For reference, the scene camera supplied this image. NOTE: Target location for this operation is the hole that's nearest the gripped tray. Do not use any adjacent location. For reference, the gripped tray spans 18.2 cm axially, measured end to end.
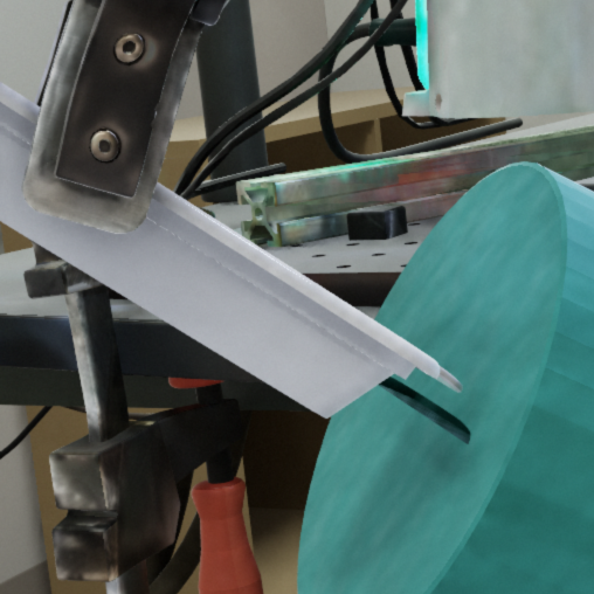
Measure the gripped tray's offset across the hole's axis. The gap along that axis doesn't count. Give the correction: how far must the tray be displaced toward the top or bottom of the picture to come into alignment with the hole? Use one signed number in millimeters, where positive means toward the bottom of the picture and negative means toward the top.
+7 mm
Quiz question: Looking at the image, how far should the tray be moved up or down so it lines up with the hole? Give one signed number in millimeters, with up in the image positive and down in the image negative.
-7 mm
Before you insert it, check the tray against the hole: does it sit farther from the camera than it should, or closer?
Closer
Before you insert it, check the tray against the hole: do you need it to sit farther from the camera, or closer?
Farther
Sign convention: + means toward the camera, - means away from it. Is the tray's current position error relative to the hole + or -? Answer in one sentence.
The error is +.
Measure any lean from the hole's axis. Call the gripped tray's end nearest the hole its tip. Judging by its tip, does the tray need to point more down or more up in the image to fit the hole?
up
